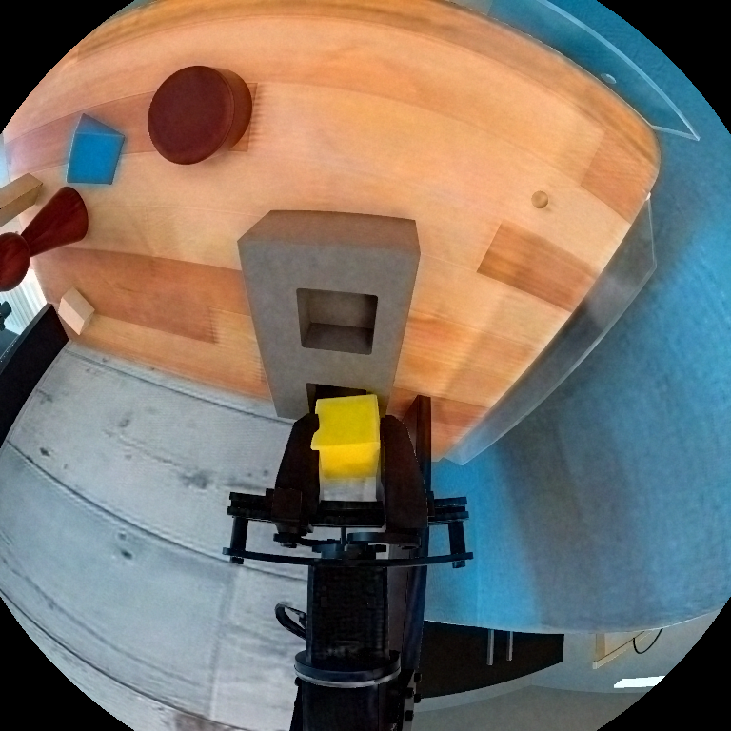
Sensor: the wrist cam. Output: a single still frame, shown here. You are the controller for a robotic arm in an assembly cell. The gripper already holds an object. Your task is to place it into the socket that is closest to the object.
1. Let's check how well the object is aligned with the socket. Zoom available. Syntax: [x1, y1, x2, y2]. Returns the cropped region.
[270, 340, 440, 510]
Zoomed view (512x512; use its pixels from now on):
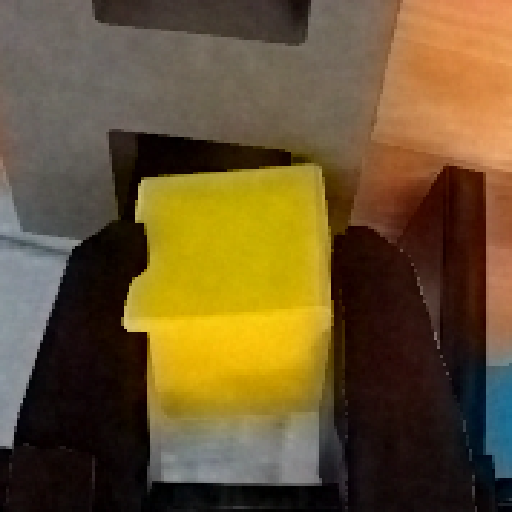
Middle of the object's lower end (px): (241, 227)
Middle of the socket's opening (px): (199, 193)
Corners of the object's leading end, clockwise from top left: (138, 175), (320, 159), (334, 271), (174, 283)
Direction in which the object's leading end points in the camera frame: [-0.02, -0.64, 0.77]
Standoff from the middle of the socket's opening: 5.5 mm
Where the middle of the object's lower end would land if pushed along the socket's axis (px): (245, 200)
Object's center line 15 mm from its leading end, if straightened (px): (230, 306)
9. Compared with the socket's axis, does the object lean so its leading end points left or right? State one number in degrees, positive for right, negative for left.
-5
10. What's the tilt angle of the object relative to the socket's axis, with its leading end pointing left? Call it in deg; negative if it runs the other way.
+5
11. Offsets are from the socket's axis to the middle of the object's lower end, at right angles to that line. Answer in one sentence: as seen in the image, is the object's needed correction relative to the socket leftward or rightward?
Its needed correction is leftward.
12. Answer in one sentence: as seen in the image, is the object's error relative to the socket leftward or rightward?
Its error is rightward.
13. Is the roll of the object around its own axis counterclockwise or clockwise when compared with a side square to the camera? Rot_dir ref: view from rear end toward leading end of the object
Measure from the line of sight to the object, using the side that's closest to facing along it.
Counterclockwise
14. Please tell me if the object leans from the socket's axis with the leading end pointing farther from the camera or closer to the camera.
Farther
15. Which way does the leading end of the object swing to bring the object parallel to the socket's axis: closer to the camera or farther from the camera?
Closer
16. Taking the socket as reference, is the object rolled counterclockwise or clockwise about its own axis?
Counterclockwise
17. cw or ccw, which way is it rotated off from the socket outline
ccw
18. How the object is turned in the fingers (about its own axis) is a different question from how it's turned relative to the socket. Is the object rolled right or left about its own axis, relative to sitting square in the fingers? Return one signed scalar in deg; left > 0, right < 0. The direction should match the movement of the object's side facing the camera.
+9
